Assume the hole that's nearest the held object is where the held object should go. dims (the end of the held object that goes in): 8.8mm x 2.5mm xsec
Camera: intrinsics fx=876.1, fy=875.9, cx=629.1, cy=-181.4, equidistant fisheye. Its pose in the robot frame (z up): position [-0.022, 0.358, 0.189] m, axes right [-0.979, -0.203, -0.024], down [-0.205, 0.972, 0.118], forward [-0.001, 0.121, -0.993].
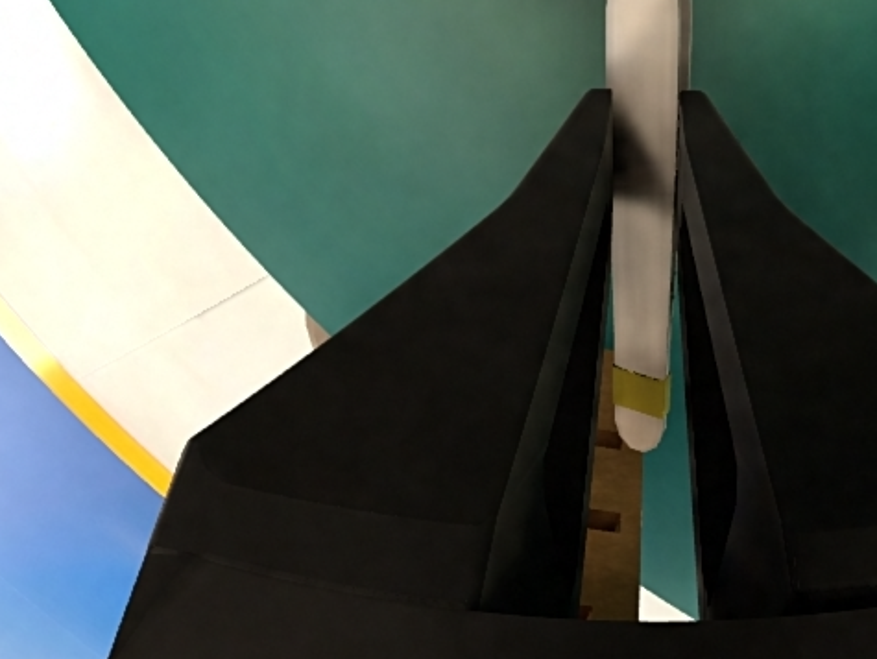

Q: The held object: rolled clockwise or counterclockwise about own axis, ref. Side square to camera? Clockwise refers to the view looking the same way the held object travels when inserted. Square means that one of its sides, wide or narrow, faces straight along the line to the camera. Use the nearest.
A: clockwise
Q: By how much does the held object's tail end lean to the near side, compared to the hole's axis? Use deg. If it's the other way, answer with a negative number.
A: 4
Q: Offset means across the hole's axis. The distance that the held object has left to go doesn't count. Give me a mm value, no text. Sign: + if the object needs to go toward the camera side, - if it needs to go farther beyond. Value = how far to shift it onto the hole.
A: 5.5
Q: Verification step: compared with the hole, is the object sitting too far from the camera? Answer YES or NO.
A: YES
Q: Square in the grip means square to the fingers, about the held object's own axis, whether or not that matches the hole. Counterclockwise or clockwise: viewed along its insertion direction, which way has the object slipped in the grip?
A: It has slipped clockwise in the grip.
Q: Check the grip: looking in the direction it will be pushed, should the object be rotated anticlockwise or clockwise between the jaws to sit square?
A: It should be rotated anticlockwise between the jaws.
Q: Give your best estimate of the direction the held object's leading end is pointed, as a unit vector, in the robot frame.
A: [-0.20, 0.98, -0.02]
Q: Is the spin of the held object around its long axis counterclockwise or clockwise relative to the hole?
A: clockwise
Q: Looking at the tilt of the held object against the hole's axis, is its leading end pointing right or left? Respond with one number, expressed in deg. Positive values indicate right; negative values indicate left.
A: 11
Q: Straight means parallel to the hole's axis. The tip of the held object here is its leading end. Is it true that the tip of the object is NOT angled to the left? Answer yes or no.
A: yes
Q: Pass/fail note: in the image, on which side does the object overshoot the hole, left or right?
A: Right
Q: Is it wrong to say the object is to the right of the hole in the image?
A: No
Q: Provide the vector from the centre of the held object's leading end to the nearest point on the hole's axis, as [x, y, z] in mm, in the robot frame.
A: [5.1, 0.0, 4.6]
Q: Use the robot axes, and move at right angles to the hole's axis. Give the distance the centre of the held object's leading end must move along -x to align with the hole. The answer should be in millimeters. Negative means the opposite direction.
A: -5.1
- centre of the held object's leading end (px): (639, 446)
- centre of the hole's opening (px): (588, 518)
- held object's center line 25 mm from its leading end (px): (640, 341)
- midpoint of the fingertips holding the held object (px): (645, 123)
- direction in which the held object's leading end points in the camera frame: [0.00, 0.99, 0.14]
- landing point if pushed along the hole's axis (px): (619, 503)
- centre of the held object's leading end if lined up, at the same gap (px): (607, 461)
